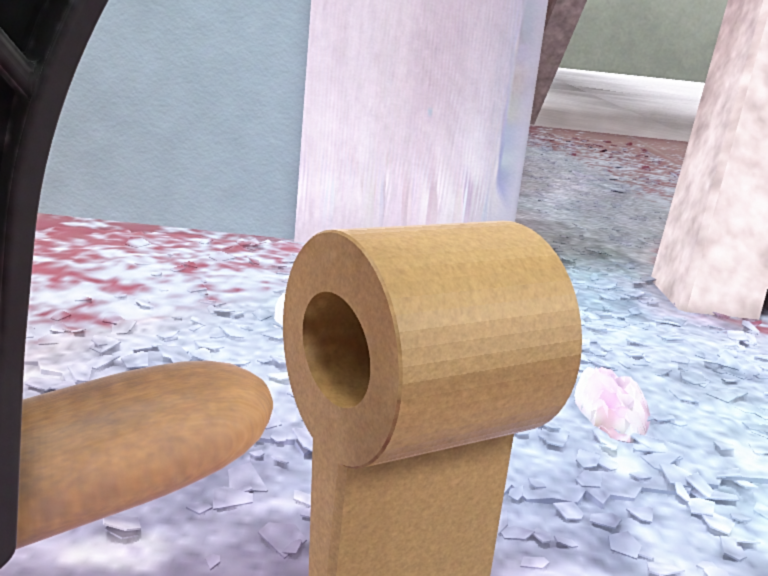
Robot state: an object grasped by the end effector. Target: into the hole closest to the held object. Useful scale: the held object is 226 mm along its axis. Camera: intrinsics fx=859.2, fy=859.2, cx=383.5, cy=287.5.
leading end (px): (267, 393)
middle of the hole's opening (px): (334, 349)
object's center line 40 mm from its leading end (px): (68, 456)
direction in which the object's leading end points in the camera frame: [0.84, -0.23, 0.48]
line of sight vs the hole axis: 62°
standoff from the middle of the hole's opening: 20 mm
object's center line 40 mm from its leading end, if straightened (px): (65, 426)
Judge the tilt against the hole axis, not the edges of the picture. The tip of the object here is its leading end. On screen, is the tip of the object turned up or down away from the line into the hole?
up
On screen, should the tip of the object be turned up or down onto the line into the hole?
down
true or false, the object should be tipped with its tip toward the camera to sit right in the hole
false
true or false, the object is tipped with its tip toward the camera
true
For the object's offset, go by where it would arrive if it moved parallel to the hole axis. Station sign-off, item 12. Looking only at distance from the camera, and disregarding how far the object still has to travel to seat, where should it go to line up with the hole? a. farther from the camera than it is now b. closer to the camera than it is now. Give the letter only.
a
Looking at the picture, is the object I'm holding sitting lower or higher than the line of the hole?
lower
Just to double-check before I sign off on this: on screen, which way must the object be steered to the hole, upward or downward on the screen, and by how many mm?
Upward, 7 mm
